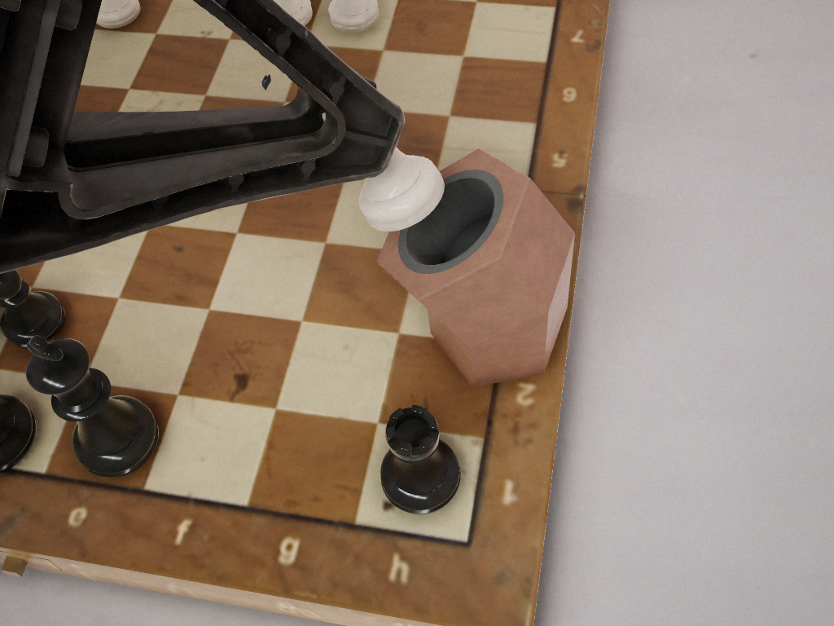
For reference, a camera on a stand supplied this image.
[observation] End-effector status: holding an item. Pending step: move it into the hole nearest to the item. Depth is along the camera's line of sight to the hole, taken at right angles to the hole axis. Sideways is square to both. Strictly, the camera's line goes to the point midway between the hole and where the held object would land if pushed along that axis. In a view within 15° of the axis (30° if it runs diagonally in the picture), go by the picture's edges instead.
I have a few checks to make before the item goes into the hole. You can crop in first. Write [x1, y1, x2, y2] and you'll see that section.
[330, 120, 520, 310]
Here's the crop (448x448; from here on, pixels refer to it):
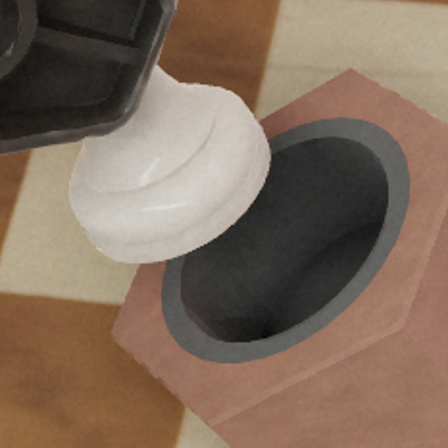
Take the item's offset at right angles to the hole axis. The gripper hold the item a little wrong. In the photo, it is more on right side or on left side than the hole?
Left side
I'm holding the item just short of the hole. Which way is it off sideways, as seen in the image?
Left.
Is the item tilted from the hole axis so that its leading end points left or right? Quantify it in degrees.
Left, 11 degrees
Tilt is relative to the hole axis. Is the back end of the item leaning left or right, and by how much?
Right, 11°
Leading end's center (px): [179, 191]
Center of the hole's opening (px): [281, 237]
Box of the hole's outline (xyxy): [180, 137, 388, 342]
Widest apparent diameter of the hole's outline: 249 px
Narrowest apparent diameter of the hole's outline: 152 px
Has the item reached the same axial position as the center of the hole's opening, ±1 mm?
No
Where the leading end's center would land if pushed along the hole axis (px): [252, 265]
